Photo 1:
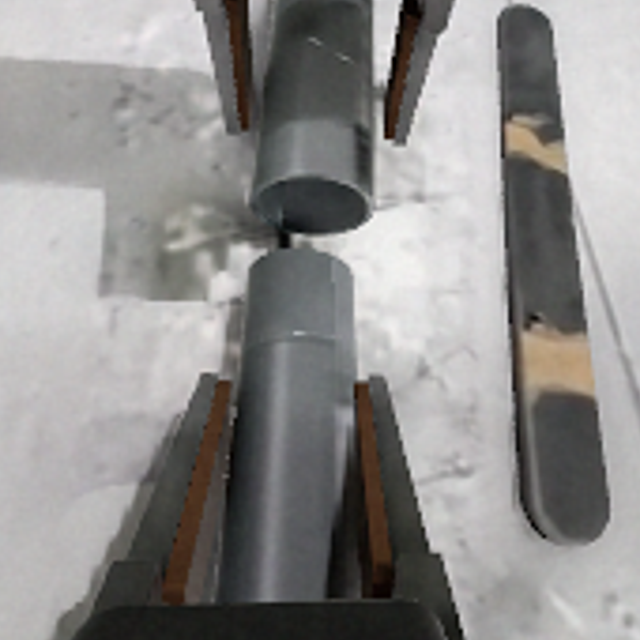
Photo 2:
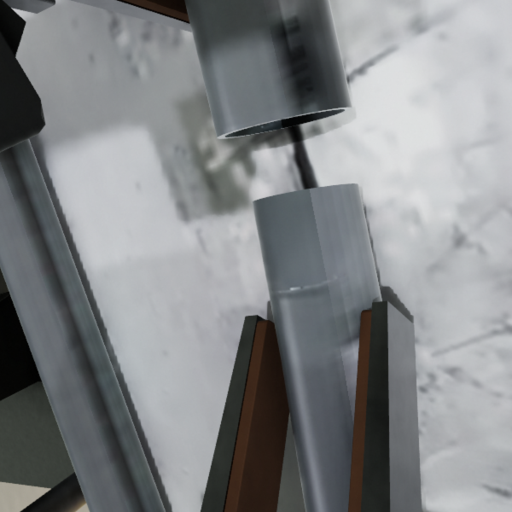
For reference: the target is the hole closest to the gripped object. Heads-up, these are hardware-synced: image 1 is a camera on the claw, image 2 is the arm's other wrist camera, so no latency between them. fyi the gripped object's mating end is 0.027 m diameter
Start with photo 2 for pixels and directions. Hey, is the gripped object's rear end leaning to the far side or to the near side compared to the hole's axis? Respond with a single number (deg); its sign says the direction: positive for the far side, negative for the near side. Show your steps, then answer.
Leading end at x=305, y=193
50 mm back along its center line: x=339, y=394
If it were straight, that would be at x=350, y=381
The difference has a component of 12.9 px to the near side
At about 1.77 px/mm, that's 12.9 / 1.77 = 7.3 mm
Its rear end leans asin(7.3 / 50) = 8° that way, so its leading end points to the far side
Answer: -8
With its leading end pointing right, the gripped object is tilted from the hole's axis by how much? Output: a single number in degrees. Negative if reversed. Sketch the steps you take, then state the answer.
Leading end at x=305, y=193
50 mm back along its center line: x=339, y=394
If it were straight, that would be at x=350, y=381
The difference has a component of 12.9 px left
At about 3.98 px/mm, that's 12.9 / 3.98 = 3.2 mm
Its rear end leans asin(3.2 / 50) = 4° that way, so its leading end points right
Answer: +4
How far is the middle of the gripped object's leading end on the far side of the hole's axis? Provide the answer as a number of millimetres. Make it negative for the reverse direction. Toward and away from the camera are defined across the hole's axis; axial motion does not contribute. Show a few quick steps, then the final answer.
Photo 2: leading end at x=305, y=193, hole at x=284, y=121
Photo 1: leading end at x=300, y=277, hole at x=312, y=206
Let g be the gap along the axis, d the offset away from photo 2's camera, and s the offset to the right in photo 2
s ≈ 0.9 mm
In photo 2 it looks 18.5 mm out along the axis: 1.0 g + 0.07 d = 18.5
In photo 1 it looks -1.8 mm across the axis (right is positive): -0.49 d + 0.87 s = -1.8
Solving: g = 18.1 mm, d = 5.3 mm
Answer: +5.3
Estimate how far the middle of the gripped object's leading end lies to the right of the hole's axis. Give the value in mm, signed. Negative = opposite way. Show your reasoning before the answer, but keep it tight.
Leading end at x=305, y=193, hole at x=284, y=121
Gap along the axis ≈ 18.1 mm
Pushed straight in, it lands at x=288, y=122
Its miss has a component of 3.6 px right
Scale that way ≈ 4.12 px/mm
Offset = 3.6 / 4.12 = 0.9 mm
Answer: +0.9
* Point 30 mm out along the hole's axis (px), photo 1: x=305, y=317
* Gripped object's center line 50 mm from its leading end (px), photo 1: x=288, y=495
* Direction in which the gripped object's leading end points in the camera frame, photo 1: [-0.03, -0.77, 0.64]
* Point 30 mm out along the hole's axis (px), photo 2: x=313, y=243
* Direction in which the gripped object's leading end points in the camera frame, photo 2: [-0.17, -0.98, 0.07]
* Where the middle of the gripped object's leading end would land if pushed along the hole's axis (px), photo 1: x=305, y=215
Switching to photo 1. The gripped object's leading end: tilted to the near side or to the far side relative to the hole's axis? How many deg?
Far side, 9°
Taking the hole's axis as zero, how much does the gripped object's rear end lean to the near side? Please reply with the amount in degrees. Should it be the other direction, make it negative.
+9
